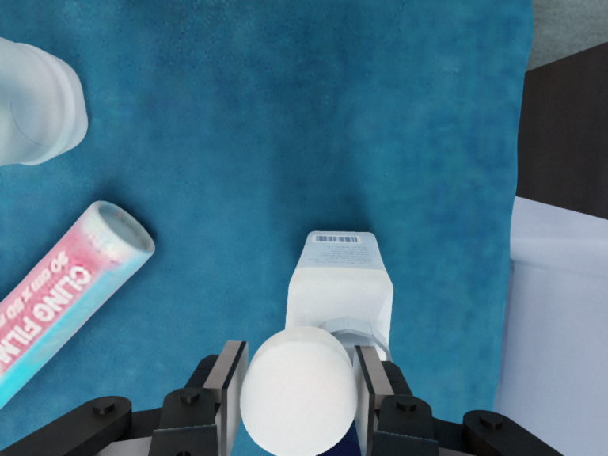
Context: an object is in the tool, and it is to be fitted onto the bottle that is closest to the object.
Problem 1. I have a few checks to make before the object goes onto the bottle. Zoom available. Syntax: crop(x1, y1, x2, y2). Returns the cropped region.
crop(190, 176, 470, 456)
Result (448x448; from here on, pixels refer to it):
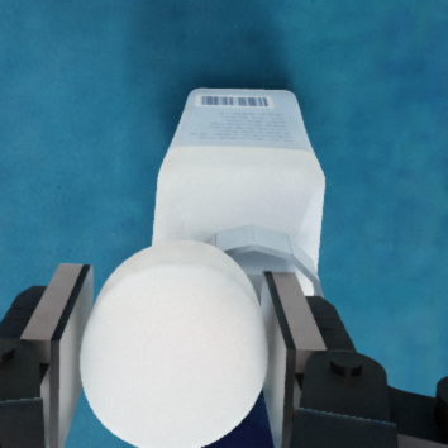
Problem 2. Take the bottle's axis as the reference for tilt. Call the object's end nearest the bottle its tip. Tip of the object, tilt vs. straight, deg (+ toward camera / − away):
-10°
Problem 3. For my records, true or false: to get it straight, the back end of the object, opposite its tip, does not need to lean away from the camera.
False
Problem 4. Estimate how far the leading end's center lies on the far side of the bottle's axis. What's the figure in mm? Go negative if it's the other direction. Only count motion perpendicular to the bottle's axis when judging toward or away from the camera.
-1
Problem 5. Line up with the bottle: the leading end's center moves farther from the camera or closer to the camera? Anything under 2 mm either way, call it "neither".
neither
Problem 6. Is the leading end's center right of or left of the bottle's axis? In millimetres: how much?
left, 16 mm
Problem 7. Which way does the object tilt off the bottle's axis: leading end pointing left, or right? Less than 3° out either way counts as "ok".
ok
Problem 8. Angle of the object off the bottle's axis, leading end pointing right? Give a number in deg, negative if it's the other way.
-1
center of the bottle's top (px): (251, 315)
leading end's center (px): (176, 327)
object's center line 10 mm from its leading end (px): (174, 345)
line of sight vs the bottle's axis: 29°
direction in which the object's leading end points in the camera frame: [0.02, -0.01, 1.00]
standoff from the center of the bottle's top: 6 mm
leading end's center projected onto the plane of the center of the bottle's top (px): (177, 312)
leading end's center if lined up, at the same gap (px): (252, 330)
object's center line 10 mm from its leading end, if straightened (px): (173, 354)
